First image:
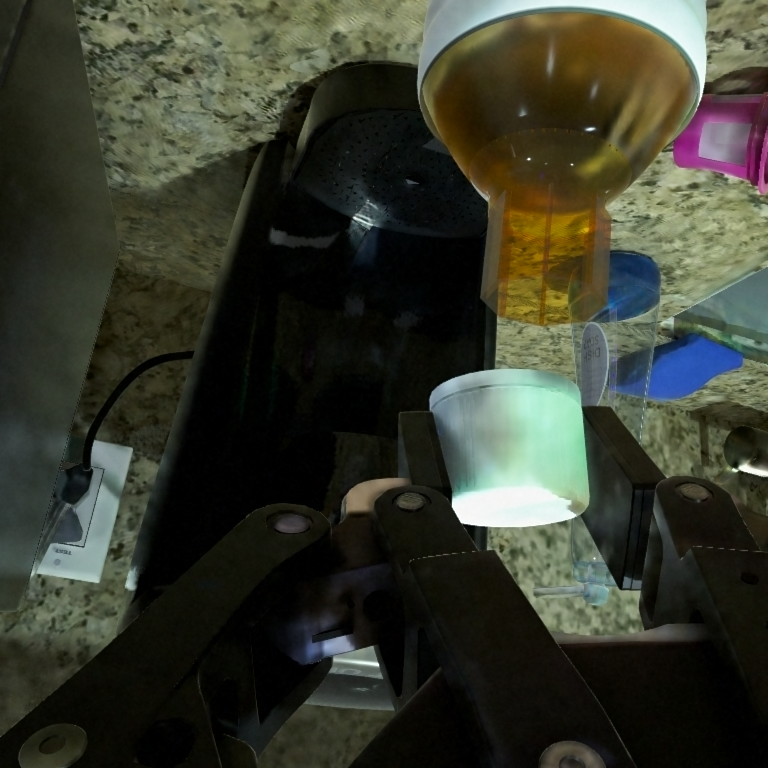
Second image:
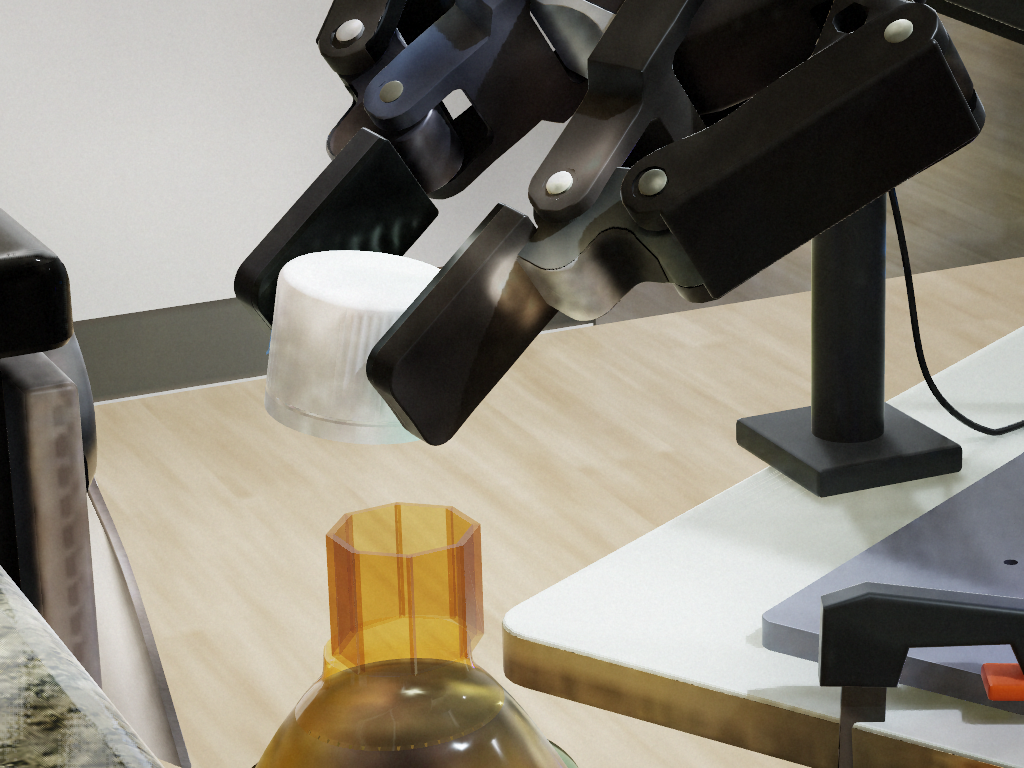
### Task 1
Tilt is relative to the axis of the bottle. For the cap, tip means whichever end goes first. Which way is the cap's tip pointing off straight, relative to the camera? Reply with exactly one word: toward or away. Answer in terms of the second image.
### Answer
away

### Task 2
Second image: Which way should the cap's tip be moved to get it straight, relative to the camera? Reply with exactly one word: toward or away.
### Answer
toward

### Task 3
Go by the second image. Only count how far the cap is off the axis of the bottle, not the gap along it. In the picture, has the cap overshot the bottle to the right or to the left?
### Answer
It has overshot to the left.

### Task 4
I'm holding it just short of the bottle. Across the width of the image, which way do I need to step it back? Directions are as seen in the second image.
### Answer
To the right.

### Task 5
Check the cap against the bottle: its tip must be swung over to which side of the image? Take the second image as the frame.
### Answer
Right

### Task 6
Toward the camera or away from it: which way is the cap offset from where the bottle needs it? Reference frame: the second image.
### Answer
Away

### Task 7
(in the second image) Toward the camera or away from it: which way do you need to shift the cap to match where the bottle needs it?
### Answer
Toward
